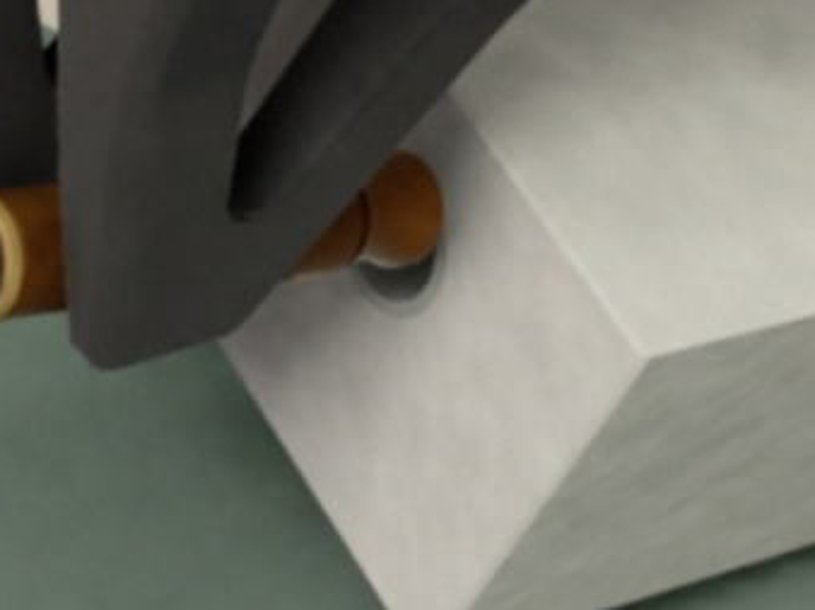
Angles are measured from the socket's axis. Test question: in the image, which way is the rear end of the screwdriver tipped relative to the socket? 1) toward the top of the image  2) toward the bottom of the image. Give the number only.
1
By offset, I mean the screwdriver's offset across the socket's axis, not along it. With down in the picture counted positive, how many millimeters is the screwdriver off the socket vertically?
-2 mm
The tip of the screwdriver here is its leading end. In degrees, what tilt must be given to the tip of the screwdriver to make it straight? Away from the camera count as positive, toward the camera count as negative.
-11°
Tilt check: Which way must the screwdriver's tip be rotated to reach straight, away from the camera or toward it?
The tip must be rotated 11° toward the camera.
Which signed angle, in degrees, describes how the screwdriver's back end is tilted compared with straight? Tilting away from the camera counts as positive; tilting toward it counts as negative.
-11°
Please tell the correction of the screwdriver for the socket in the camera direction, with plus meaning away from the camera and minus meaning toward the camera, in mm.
+8 mm
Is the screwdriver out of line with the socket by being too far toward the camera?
Yes
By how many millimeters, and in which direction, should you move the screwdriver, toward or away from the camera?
8 mm away from the camera
